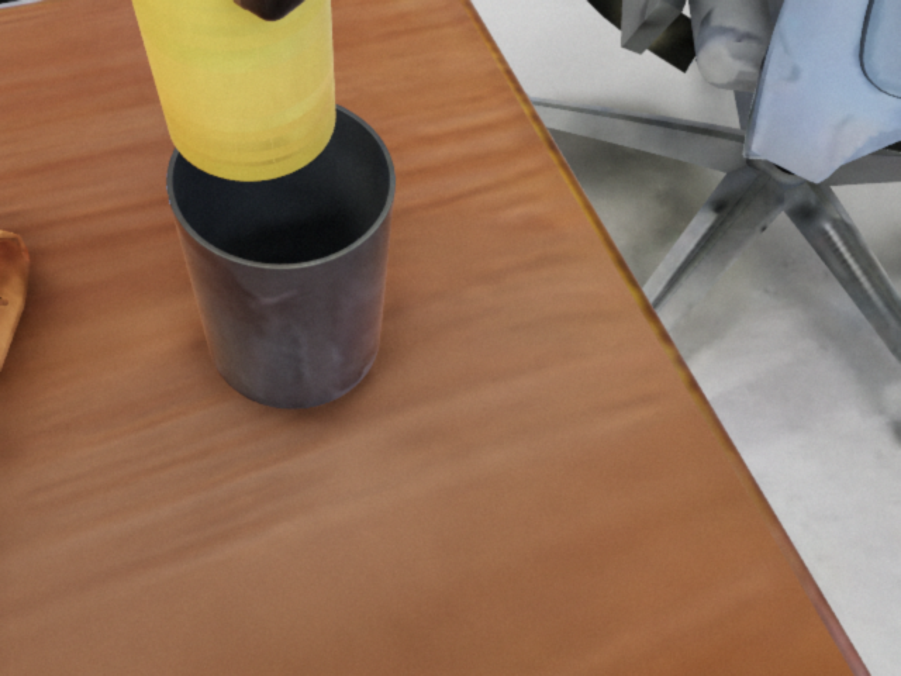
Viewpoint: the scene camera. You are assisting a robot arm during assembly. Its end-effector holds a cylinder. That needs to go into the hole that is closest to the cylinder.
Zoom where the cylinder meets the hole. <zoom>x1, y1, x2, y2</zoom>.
<zoom>90, 0, 570, 480</zoom>
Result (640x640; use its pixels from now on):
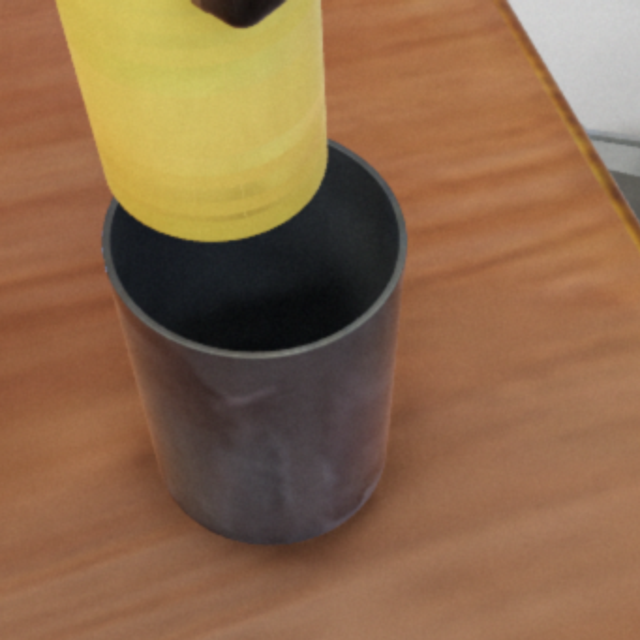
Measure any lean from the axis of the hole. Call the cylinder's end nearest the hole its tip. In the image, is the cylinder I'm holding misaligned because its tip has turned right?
Yes
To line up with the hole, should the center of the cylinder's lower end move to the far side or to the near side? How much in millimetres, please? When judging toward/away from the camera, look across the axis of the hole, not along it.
near side, 1.0 mm
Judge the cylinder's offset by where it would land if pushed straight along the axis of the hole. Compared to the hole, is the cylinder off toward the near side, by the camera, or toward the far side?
Toward the far side, 1.0 mm.
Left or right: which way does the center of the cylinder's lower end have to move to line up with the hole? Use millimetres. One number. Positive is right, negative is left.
4.5
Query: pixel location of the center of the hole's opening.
[257, 233]
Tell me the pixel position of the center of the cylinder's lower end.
[216, 155]
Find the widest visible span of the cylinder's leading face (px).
223 px
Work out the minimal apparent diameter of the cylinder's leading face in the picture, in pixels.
166 px
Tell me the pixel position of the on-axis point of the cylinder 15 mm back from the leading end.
[203, 71]
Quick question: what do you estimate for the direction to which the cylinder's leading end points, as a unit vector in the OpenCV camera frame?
[-0.08, 0.48, 0.87]
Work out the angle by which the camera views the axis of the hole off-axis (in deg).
39.8°
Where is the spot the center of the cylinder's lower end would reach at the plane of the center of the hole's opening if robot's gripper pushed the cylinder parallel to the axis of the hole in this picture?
[225, 230]
